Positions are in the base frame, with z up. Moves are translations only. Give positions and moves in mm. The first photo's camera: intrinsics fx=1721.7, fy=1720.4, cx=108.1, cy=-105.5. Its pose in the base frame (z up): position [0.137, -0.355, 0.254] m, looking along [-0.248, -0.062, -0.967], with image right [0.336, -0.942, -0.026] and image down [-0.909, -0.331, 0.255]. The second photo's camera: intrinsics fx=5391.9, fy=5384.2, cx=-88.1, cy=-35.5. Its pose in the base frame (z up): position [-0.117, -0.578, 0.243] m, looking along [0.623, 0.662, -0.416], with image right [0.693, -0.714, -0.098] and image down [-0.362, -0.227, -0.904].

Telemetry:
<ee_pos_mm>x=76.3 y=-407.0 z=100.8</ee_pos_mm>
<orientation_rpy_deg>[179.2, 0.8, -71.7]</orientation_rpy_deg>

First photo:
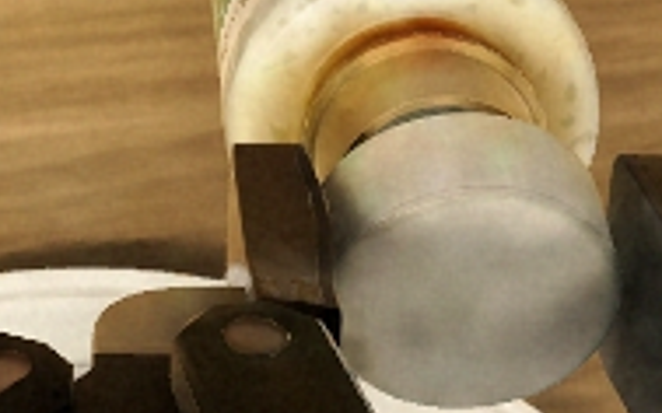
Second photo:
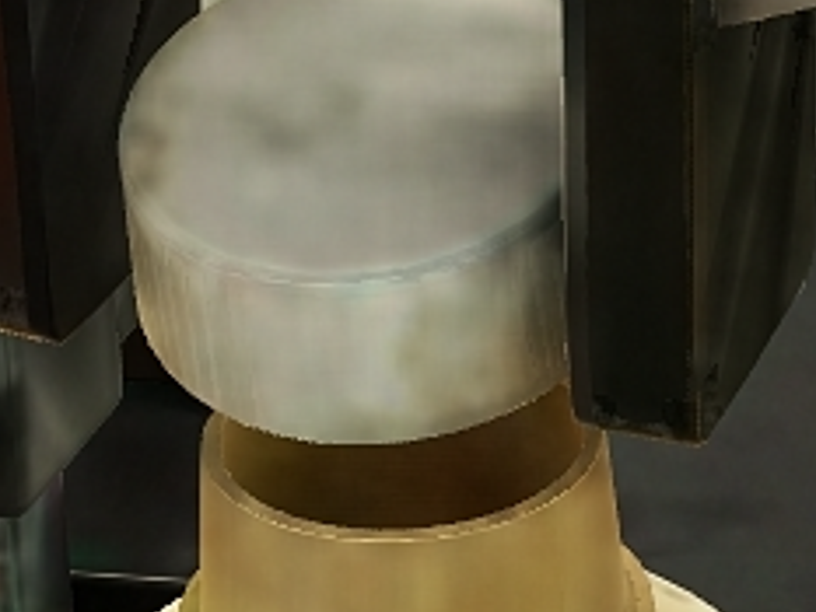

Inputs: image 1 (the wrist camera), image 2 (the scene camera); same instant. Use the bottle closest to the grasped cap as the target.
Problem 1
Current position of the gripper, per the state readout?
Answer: x=76.3 y=-407.0 z=100.8
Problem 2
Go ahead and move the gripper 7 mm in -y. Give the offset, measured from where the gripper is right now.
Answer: x=0.0 y=-7.0 z=0.0
